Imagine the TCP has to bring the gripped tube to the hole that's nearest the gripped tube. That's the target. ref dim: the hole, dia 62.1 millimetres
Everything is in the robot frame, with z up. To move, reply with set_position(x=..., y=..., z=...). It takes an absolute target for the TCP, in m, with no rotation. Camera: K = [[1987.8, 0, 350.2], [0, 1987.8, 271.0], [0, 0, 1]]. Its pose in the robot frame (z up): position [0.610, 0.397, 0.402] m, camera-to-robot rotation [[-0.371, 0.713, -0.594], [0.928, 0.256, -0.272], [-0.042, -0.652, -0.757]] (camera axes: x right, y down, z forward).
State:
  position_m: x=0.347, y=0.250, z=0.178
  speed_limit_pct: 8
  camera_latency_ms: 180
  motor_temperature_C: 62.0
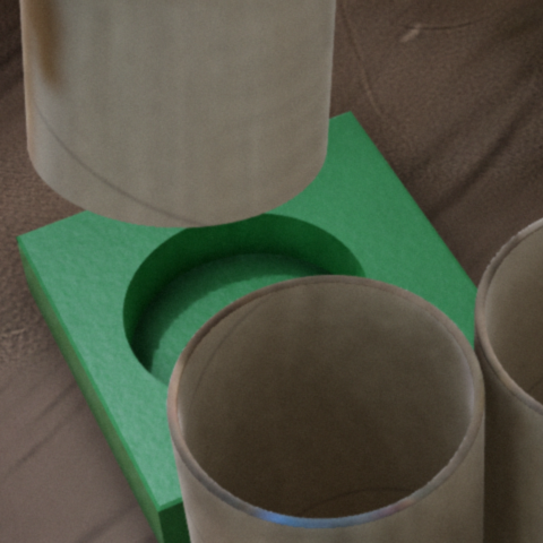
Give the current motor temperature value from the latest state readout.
62.0 C

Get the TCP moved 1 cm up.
set_position(x=0.347, y=0.250, z=0.188)

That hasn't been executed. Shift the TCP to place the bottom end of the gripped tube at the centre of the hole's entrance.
set_position(x=0.315, y=0.243, z=0.086)
